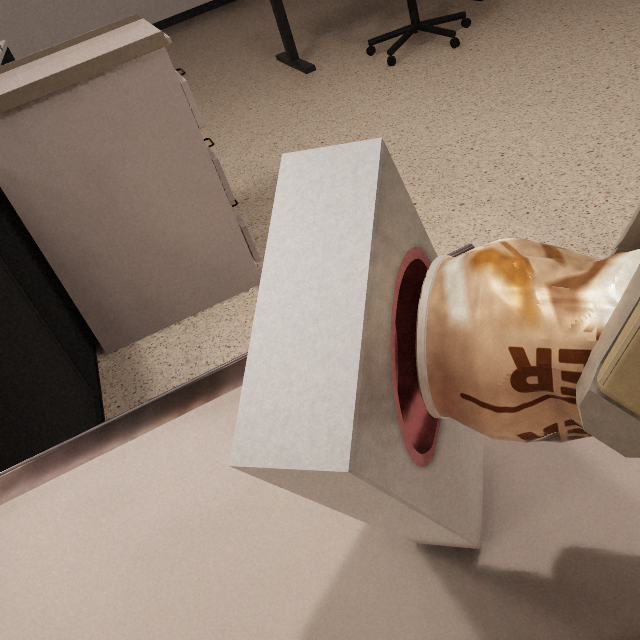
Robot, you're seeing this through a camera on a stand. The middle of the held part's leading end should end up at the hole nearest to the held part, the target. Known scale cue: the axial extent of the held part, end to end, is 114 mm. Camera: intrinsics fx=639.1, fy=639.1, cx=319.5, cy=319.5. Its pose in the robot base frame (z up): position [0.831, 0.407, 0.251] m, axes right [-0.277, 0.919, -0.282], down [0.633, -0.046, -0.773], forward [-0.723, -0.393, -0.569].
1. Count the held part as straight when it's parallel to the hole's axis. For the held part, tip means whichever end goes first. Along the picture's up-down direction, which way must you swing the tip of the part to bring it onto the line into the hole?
Downward

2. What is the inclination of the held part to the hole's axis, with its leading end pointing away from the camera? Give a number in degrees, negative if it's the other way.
3

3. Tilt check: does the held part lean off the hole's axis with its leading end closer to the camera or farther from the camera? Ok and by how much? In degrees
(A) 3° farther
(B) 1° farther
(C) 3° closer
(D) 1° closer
A

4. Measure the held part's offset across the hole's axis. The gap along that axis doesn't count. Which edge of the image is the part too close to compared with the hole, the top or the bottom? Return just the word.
top

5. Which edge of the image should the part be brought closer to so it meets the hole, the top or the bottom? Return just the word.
bottom

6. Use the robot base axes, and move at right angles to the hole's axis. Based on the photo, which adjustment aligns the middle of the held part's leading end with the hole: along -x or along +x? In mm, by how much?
+x, 7.8 mm

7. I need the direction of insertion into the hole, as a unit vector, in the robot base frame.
[0.00, -1.00, 0.00]

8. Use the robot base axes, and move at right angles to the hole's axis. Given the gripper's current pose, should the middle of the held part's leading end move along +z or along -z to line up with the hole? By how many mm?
-z, 1.3 mm

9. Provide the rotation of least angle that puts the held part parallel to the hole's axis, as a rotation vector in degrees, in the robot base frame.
[1, 0, 5]

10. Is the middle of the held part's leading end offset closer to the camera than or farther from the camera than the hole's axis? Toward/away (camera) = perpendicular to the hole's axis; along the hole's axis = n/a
Farther

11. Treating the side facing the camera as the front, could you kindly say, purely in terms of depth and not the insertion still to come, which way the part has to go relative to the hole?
Toward the front
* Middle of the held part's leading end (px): (440, 336)
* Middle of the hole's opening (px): (422, 355)
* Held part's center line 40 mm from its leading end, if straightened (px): (566, 332)
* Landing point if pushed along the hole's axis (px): (425, 337)
